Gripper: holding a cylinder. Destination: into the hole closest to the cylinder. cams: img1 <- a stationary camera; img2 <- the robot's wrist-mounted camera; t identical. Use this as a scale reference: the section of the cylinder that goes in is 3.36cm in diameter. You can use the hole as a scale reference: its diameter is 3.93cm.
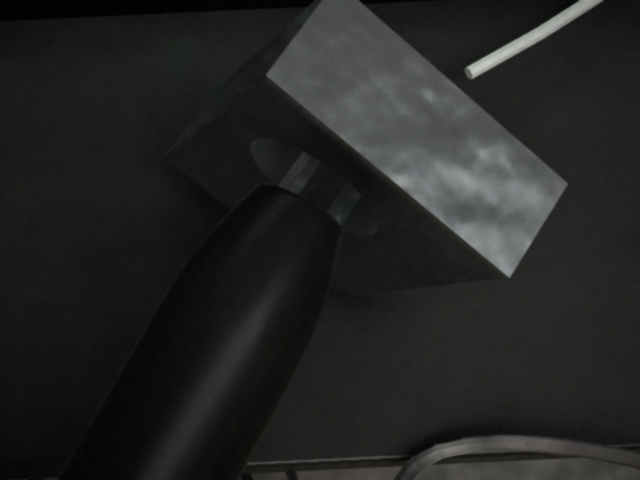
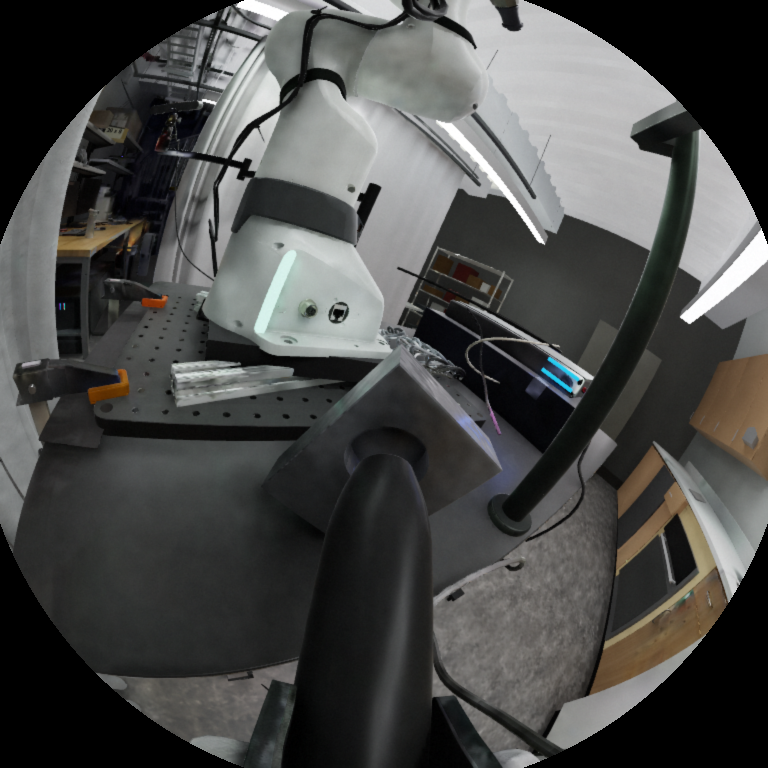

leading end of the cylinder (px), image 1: [302, 204]
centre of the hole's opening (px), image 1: [313, 188]
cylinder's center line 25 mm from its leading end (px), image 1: [254, 288]
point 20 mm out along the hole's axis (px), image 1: [270, 249]
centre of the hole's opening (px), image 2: [386, 462]
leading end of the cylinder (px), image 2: [385, 470]
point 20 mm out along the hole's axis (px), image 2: [382, 493]
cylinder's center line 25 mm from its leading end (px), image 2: [380, 518]
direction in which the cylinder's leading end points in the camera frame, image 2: [0.08, -0.54, 0.84]
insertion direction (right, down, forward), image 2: [0.08, -0.38, 0.92]
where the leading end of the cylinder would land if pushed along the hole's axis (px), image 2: [385, 463]
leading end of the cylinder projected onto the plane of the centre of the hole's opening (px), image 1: [313, 188]
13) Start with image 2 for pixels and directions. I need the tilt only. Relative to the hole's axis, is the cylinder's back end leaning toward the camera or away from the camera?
away
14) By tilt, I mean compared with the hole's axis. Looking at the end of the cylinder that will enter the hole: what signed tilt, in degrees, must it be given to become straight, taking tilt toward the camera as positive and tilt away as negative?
-10°
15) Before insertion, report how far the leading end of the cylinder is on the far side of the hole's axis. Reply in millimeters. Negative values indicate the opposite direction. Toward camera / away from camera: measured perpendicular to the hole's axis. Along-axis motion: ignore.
0.4
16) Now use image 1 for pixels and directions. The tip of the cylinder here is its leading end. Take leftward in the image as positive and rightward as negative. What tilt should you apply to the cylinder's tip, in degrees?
-6°
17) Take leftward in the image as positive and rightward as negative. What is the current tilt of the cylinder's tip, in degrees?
6°
